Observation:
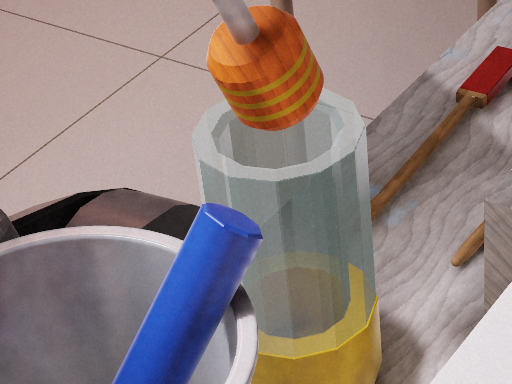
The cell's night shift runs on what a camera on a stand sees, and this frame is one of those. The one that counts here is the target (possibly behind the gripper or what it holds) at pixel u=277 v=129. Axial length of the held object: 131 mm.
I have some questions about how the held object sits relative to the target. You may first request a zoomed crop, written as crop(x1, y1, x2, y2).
crop(160, 0, 400, 240)
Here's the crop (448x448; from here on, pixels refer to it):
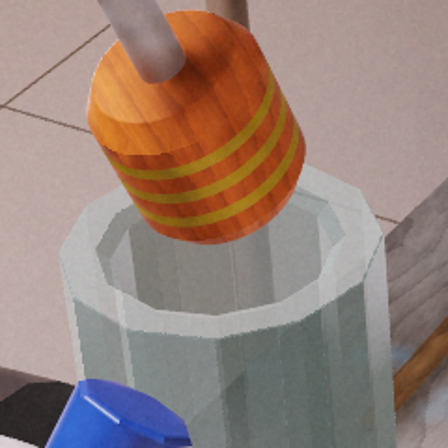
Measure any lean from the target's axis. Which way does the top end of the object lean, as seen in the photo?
Left
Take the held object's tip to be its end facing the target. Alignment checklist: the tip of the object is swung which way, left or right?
right
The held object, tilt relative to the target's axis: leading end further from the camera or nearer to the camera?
further
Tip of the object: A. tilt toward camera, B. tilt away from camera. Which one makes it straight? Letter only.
A
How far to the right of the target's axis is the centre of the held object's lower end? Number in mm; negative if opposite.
2.3
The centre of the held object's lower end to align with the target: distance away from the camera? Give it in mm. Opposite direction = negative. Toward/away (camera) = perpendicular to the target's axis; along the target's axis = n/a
-3.9
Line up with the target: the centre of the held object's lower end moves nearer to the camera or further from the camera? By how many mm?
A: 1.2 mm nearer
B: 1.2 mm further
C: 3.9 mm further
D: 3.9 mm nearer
D
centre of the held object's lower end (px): [230, 188]
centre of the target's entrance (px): [219, 242]
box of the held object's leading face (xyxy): [156, 129, 304, 250]
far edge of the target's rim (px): [213, 177]
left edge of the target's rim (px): [99, 255]
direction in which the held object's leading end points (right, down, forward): [0.37, 0.60, 0.70]
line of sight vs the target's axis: 56°
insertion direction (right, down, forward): [0.10, 0.80, 0.59]
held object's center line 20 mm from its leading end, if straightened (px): [217, 68]
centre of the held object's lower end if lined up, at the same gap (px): [215, 205]
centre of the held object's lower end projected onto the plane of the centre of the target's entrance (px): [233, 225]
